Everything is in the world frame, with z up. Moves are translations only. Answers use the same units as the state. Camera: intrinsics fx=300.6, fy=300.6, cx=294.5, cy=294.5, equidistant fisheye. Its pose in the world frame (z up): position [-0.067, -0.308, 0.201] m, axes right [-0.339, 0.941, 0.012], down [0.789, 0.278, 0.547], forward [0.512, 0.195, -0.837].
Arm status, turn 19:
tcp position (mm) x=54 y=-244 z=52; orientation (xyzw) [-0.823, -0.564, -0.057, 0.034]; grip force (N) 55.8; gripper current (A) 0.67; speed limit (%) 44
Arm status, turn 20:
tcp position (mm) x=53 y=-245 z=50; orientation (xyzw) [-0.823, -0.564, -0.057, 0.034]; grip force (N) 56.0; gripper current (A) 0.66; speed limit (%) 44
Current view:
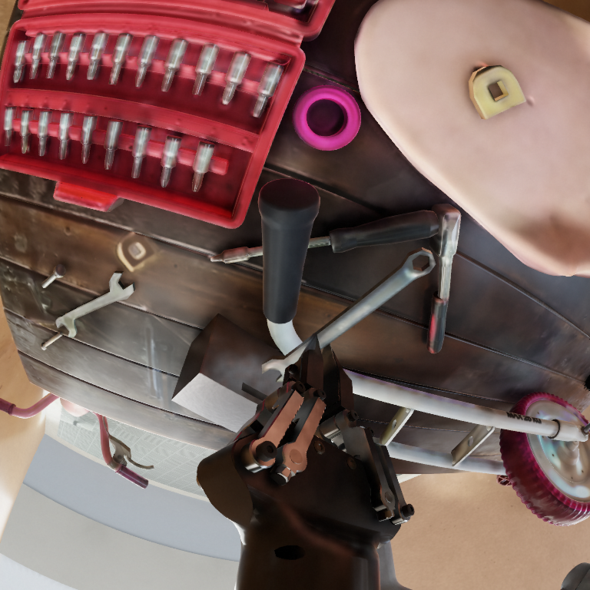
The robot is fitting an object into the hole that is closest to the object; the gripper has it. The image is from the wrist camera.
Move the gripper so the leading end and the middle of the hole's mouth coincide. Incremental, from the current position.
x=13 y=-6 z=10
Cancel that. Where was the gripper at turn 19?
x=54 y=-244 z=52
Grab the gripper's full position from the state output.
x=53 y=-245 z=50
